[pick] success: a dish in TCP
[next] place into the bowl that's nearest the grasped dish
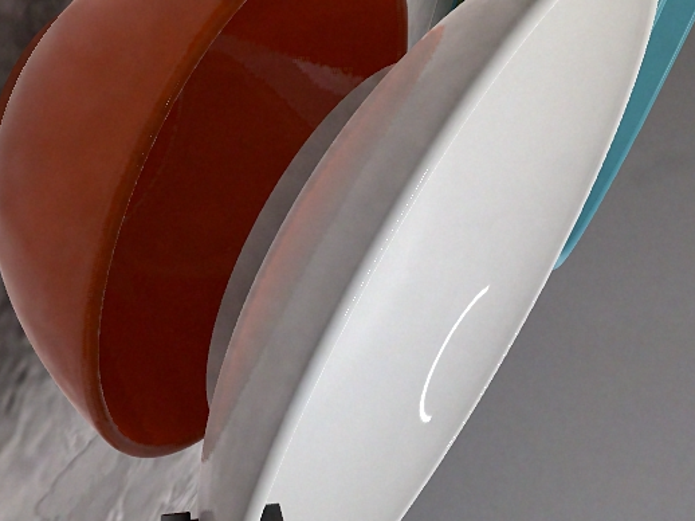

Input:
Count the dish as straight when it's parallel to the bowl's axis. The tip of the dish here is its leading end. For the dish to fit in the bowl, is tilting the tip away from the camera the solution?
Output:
No
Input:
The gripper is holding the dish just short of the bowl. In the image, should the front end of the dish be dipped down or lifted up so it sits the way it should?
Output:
down
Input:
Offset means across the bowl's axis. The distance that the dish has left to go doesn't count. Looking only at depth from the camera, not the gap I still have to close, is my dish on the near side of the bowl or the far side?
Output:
It's on the far side.
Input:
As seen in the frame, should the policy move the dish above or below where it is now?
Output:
Above
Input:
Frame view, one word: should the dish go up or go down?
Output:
up
